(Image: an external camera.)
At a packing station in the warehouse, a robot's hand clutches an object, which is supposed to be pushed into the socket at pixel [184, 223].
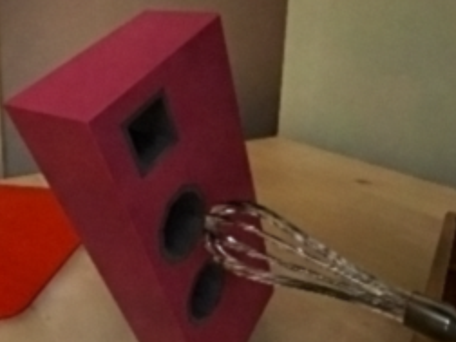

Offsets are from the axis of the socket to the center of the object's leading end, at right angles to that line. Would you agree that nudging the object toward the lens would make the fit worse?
Yes
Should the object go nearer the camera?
No
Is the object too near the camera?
Yes
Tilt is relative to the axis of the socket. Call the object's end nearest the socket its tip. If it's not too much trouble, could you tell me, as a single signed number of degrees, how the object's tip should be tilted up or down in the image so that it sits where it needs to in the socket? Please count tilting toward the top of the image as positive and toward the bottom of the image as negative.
-5°
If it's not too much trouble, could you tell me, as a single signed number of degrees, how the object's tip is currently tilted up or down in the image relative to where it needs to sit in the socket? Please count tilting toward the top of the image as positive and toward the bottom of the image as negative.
+5°
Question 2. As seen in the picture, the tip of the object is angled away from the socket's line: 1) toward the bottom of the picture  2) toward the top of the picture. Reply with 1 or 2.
2
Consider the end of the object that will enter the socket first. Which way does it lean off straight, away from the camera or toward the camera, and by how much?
Away from the camera, 2°
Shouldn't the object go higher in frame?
No
